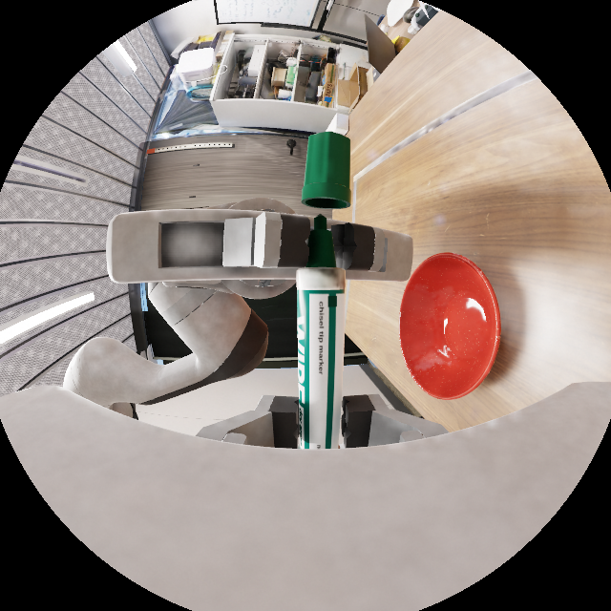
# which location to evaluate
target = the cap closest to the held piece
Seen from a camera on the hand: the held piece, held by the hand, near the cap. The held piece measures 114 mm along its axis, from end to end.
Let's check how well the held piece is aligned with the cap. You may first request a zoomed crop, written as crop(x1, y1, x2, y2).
crop(270, 180, 390, 300)
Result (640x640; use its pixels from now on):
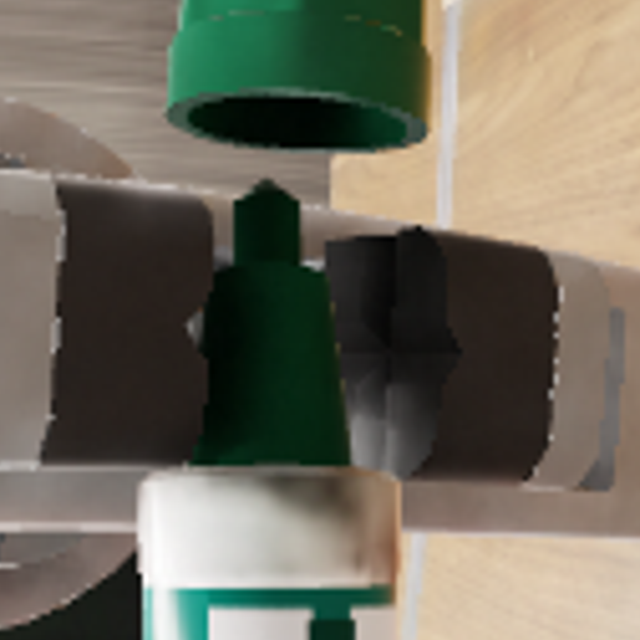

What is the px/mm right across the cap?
15.0

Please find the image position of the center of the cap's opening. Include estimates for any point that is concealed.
(297, 124)

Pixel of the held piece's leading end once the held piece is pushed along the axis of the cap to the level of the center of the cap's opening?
(269, 122)

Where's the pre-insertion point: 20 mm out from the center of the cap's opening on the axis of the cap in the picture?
(279, 419)

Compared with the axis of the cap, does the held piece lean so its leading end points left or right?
Left

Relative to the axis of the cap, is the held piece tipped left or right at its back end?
Right

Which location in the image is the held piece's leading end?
(266, 176)

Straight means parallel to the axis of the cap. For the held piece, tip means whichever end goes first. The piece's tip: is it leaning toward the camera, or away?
away

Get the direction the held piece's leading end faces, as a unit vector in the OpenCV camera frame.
[-0.01, -1.00, -0.09]
